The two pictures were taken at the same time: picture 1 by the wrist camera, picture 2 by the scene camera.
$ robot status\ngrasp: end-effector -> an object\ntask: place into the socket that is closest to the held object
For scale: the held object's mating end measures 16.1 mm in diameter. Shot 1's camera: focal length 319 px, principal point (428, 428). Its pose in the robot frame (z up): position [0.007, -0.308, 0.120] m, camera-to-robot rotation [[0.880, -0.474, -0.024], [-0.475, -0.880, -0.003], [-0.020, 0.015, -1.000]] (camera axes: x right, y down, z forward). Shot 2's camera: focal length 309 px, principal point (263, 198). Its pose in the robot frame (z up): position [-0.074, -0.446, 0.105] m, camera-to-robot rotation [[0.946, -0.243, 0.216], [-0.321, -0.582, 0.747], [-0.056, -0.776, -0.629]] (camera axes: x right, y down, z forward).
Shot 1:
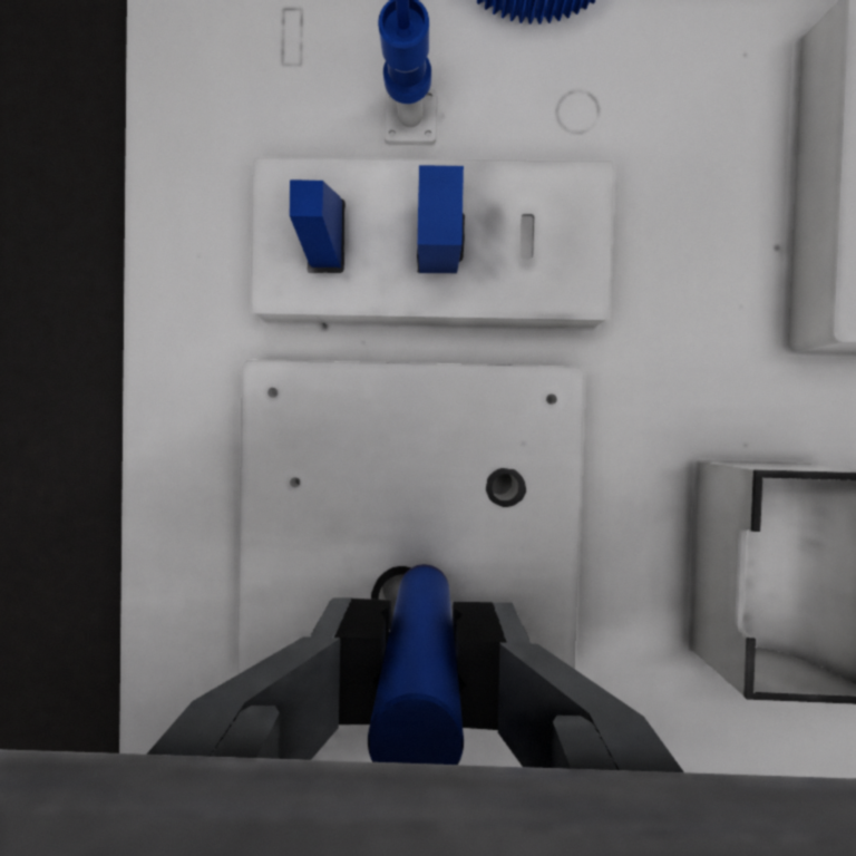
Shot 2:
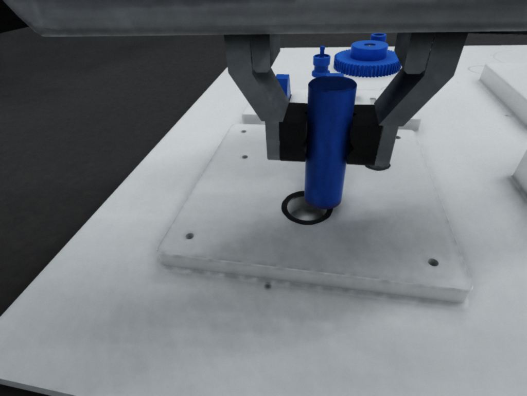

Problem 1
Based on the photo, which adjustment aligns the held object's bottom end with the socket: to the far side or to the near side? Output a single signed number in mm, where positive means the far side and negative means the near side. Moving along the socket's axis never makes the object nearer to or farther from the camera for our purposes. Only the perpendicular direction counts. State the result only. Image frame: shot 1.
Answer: 5
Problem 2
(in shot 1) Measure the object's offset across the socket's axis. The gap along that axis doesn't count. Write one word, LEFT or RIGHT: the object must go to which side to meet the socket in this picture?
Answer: LEFT
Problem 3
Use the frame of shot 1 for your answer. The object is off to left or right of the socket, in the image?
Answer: Right
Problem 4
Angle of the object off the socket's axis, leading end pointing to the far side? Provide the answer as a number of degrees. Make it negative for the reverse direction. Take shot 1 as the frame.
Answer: 1
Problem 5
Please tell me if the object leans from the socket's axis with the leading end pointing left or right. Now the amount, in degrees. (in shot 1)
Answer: 0°
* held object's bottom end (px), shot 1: (424, 588)
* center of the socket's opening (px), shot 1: (404, 600)
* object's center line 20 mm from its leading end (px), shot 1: (422, 627)
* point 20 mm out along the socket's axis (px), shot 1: (397, 642)
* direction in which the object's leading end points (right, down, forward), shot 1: [0.01, 0.00, 1.00]
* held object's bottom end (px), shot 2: (322, 198)
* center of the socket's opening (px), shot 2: (306, 206)
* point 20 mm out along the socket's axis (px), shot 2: (308, 168)
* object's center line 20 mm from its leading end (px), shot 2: (326, 158)
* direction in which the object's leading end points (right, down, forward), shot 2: [0.05, 0.78, 0.62]
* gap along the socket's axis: 2 mm
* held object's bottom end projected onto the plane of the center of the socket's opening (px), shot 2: (322, 201)
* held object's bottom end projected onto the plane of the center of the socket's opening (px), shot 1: (424, 586)
